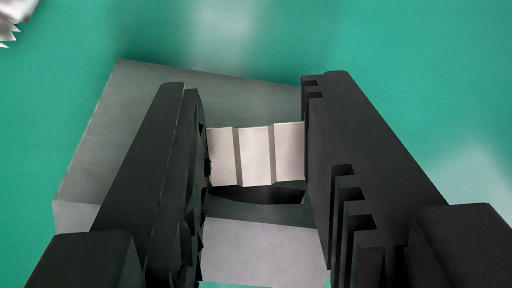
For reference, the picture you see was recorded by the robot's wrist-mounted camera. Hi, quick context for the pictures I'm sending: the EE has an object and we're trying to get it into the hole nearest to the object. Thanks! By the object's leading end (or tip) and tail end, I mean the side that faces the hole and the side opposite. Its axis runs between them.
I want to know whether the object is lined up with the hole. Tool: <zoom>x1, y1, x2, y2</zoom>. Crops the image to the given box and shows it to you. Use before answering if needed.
<zoom>180, 70, 370, 260</zoom>
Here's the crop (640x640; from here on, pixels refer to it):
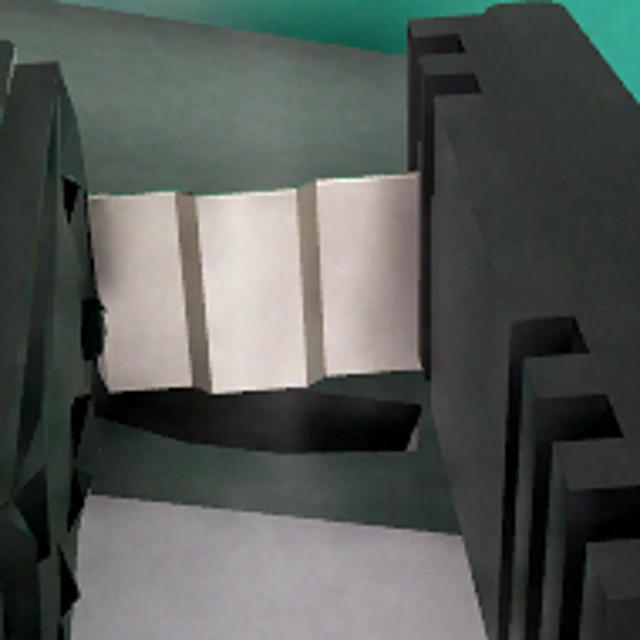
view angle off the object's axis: 62°
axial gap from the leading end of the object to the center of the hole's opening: 3.5 mm
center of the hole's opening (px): [248, 416]
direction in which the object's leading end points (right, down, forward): [0.06, 0.91, 0.40]
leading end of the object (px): [273, 374]
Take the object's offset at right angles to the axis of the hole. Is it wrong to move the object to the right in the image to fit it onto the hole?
Yes
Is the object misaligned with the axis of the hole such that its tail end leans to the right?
no
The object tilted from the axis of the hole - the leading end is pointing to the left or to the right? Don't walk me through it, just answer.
right
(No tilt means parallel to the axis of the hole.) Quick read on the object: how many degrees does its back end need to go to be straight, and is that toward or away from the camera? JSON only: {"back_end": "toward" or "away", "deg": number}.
{"back_end": "toward", "deg": 13}
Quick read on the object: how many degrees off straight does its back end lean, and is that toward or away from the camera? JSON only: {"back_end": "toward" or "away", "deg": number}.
{"back_end": "away", "deg": 13}
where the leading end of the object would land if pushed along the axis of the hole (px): [260, 422]
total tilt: 21°
